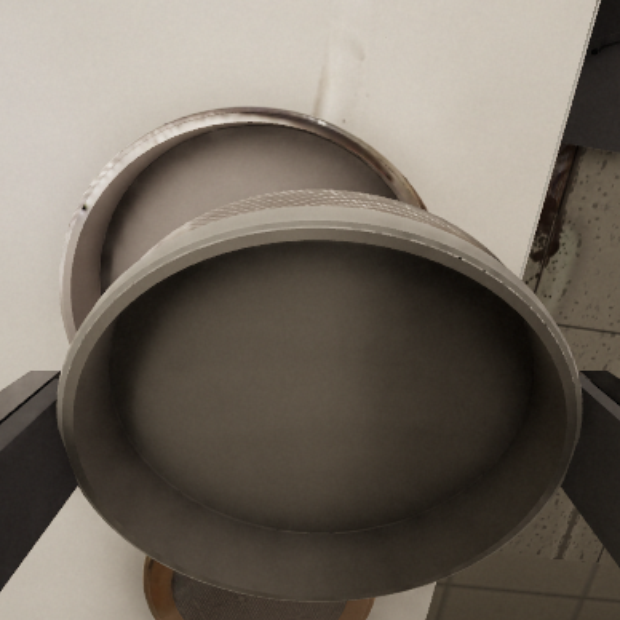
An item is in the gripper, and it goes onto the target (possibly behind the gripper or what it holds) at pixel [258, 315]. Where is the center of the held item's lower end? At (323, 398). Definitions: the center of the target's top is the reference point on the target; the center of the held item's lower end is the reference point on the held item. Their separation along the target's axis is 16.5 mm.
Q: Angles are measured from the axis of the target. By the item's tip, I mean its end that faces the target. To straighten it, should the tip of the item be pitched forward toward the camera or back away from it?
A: The tip should be pitched back away from the camera.

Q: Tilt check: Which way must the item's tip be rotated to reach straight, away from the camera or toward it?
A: The tip must be rotated 13° away from the camera.

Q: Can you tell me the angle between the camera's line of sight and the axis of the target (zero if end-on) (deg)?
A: 20°

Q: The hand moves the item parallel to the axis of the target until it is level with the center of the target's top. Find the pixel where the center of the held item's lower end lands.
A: (322, 356)

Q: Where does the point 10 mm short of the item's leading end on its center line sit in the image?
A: (323, 445)

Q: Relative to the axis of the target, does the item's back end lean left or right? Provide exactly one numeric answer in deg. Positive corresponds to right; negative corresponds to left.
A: 1

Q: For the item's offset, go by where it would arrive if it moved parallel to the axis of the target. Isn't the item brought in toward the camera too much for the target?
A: No

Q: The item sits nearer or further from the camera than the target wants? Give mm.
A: Further, 6.2 mm.

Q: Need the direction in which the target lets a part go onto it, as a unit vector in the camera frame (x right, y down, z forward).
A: [-0.04, -0.36, 0.93]
